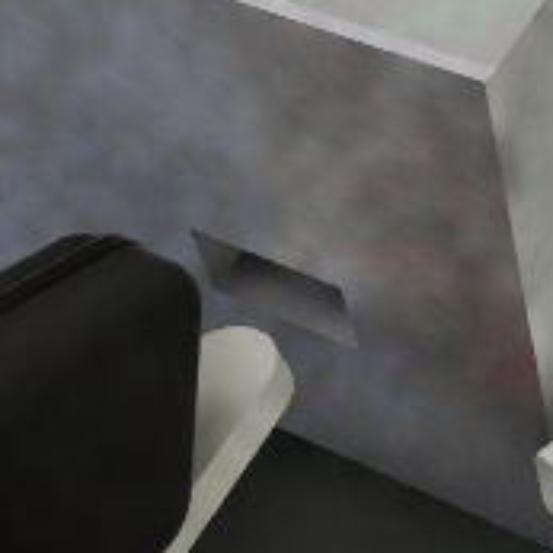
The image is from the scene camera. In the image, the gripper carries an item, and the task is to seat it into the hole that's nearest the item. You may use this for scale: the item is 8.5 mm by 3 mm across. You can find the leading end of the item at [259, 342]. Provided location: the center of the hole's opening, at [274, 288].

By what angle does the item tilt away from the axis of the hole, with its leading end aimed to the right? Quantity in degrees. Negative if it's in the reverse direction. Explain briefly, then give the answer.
Leading end at [259, 342]
10 mm back along its center line: [180, 452]
If it were straight, that would be at [178, 453]
The difference has a component of 1.2 px to the right
At about 14.94 px/mm, that's 1.2 / 14.94 = 0.1 mm
Its rear end leans asin(0.1 / 10) = 1° that way, so its leading end points to the left
Final answer: -1
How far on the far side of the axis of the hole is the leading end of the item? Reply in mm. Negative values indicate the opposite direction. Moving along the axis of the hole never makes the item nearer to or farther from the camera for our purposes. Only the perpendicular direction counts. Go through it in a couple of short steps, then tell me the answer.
Leading end at [259, 342], hole at [274, 288]
Gap along the axis ≈ 4.7 mm
Pushed straight in, it lands at [295, 292]
Its miss has a component of 9.8 px nearer to the camera
Scale that way ≈ 5.95 px/mm
Offset = 9.8 / 5.95 = 1.6 mm
Final answer: -1.6
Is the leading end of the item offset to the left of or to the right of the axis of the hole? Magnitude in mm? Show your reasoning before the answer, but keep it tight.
Leading end at [259, 342], hole at [274, 288]
Gap along the axis ≈ 4.7 mm
Pushed straight in, it lands at [295, 292]
Its miss has a component of 19.1 px to the right
Scale that way ≈ 14.15 px/mm
Offset = 19.1 / 14.15 = 1.3 mm
Final answer: right, 1.3 mm
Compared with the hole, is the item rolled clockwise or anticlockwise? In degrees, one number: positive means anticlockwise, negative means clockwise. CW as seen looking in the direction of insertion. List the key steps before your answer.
Across its leading end, its midline runs from [223, 334] to [296, 350]
Matched to the hole, that would run from [219, 327] to [299, 358]
So it's rolled about 15° anticlockwise
Final answer: 15
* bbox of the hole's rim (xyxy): [189, 227, 359, 350]
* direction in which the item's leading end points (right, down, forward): [0.52, -0.71, 0.49]
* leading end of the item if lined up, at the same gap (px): [237, 338]
